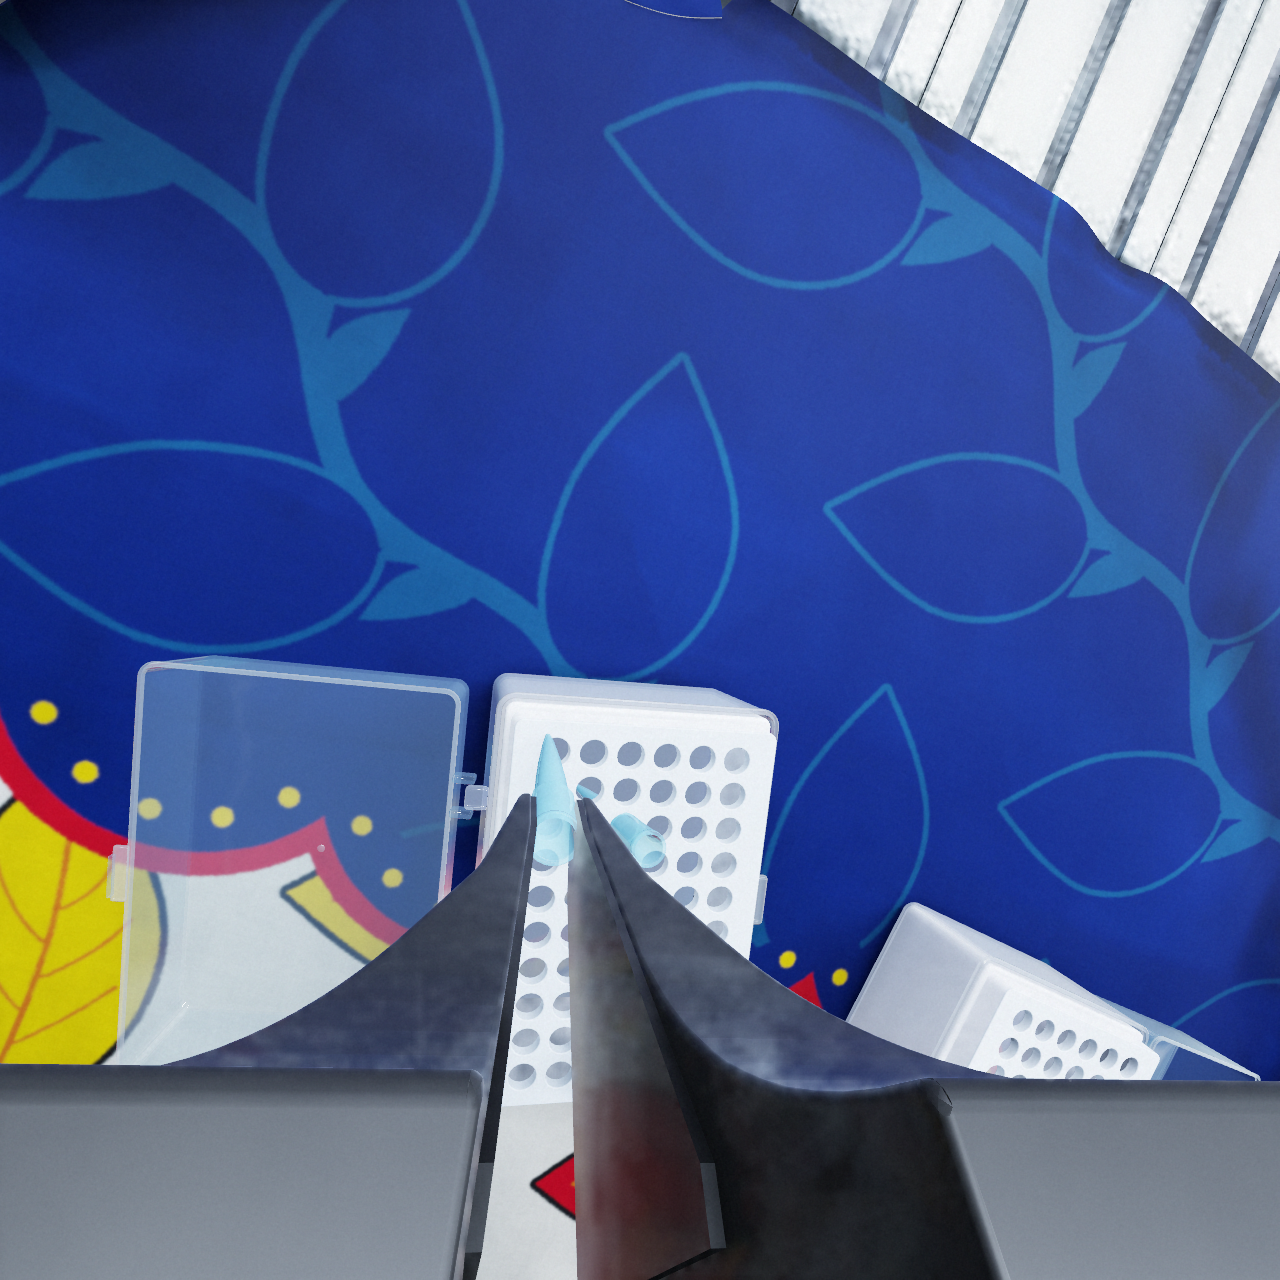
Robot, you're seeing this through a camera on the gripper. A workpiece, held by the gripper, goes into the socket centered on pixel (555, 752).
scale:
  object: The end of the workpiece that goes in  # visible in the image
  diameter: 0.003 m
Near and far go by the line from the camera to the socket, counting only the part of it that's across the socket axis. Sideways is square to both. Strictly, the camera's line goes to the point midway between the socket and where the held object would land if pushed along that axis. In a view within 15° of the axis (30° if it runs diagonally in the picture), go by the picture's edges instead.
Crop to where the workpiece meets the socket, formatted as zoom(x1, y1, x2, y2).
zoom(490, 680, 590, 780)
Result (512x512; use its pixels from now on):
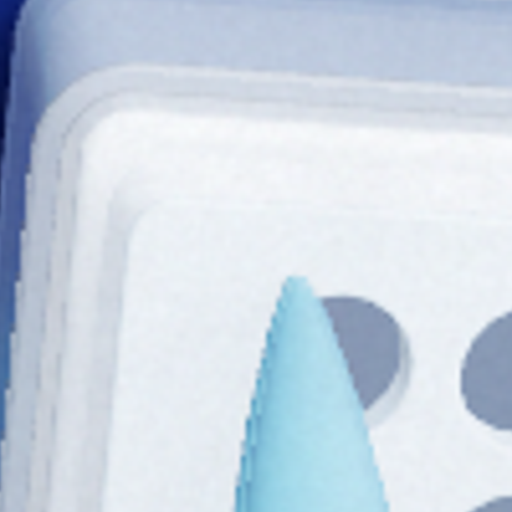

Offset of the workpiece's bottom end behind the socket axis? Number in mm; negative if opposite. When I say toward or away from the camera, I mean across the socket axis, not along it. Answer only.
-5.5

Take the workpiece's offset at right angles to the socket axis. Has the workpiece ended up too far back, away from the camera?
No

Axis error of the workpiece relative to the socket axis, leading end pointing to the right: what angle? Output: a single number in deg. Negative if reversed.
6

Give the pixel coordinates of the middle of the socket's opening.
(337, 369)

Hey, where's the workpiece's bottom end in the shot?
(296, 288)

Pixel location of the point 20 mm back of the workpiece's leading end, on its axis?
(303, 394)

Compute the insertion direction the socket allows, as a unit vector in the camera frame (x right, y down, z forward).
[-0.24, -0.11, 0.97]

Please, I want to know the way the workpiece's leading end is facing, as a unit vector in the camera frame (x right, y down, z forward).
[-0.14, -0.12, 0.98]

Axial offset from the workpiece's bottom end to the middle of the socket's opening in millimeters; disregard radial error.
1.6 mm

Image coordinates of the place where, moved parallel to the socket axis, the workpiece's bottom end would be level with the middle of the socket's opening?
(293, 281)

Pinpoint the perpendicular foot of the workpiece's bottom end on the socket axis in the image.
(341, 377)
